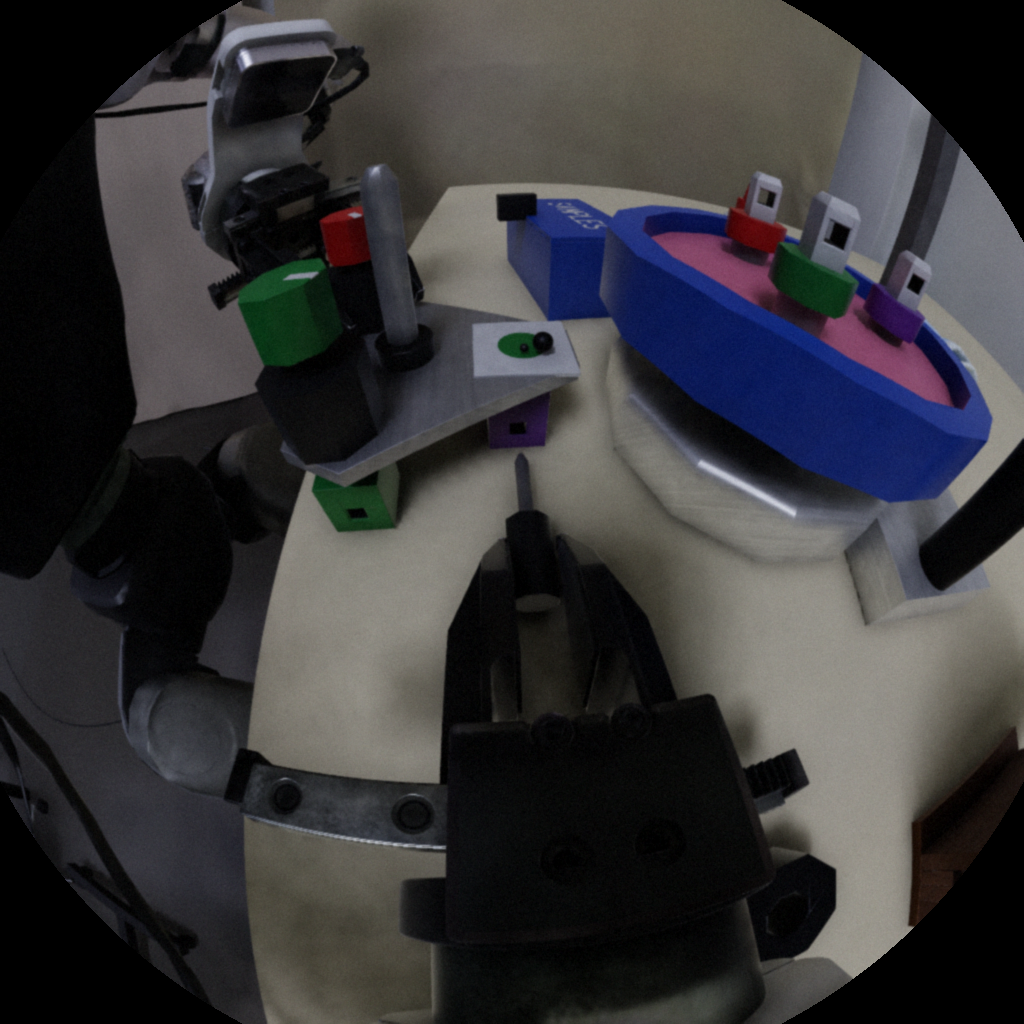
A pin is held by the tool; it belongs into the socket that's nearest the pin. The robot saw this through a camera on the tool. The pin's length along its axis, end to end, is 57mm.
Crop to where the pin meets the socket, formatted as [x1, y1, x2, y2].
[430, 390, 580, 540]
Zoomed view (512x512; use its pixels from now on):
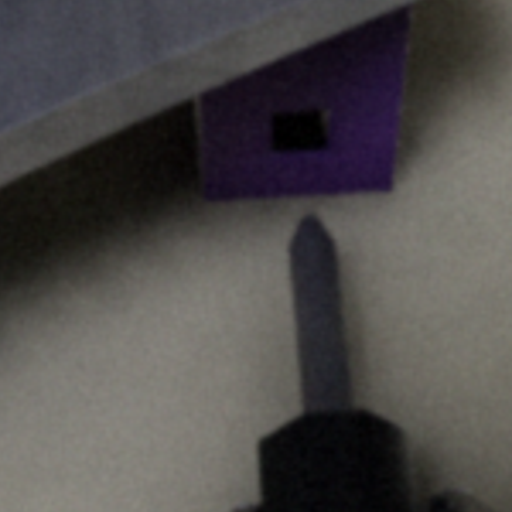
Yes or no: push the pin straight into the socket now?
No. Move the pin 2.4 mm towards the camera. Then guide it straight in.
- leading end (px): (309, 219)
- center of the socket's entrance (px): (300, 135)
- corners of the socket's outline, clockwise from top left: (271, 116), (328, 112), (328, 153), (272, 157)
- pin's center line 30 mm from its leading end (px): (333, 457)
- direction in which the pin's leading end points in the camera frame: [-0.06, -0.83, 0.56]
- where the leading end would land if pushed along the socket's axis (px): (299, 150)
